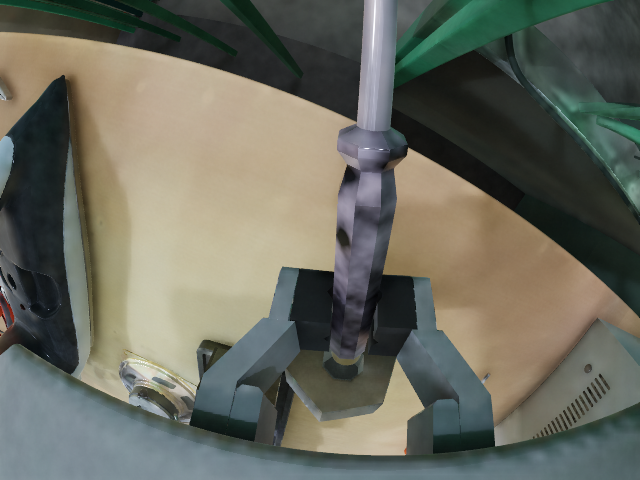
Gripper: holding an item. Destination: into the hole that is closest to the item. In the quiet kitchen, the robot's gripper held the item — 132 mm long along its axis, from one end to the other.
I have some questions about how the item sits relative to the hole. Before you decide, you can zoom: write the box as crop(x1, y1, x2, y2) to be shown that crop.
crop(250, 260, 410, 420)
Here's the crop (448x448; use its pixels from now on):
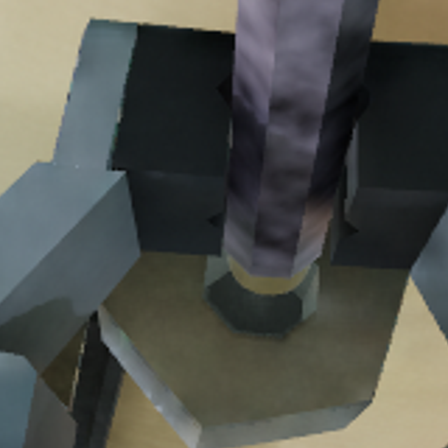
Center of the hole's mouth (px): (261, 282)
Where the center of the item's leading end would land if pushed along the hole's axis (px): (260, 287)
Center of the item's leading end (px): (268, 262)
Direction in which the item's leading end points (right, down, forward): [0.00, 0.78, 0.63]

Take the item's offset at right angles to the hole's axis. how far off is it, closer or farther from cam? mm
closer, 1 mm

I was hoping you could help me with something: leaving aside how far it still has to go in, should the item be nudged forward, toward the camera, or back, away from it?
back

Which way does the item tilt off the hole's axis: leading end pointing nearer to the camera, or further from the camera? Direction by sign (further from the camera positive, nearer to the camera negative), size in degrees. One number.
-5

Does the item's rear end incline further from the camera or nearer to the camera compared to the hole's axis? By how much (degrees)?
Further, 5°
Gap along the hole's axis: 9 mm
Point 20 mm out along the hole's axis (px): (283, 217)
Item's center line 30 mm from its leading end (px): (292, 108)
